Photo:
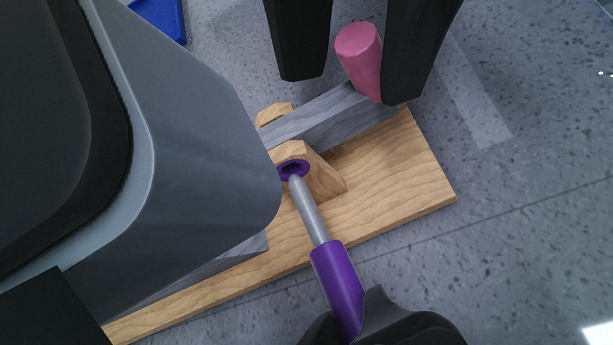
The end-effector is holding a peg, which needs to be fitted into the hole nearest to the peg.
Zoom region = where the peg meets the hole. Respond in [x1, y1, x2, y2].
[270, 140, 370, 240]
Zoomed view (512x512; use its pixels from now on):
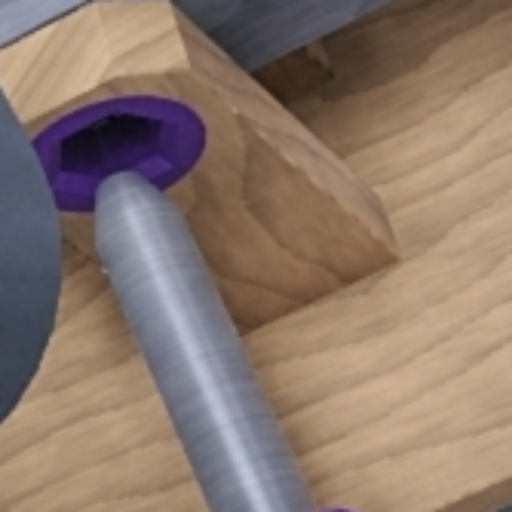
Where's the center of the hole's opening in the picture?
[113, 153]
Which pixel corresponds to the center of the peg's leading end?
[117, 182]
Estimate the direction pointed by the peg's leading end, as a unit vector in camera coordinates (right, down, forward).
[-0.38, -0.81, 0.46]
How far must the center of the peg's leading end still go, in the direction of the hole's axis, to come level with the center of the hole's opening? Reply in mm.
3.0 mm
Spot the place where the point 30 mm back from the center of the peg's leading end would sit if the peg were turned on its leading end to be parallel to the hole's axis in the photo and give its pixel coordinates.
[205, 485]
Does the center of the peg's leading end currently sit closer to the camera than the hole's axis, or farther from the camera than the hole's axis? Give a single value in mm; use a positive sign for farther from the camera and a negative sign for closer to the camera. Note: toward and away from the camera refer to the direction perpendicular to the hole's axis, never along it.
0.1
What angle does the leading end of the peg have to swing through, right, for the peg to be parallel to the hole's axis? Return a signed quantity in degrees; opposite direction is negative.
7
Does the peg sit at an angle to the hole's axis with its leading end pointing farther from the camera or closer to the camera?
closer
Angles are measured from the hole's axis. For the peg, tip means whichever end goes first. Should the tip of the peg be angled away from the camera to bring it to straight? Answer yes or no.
yes
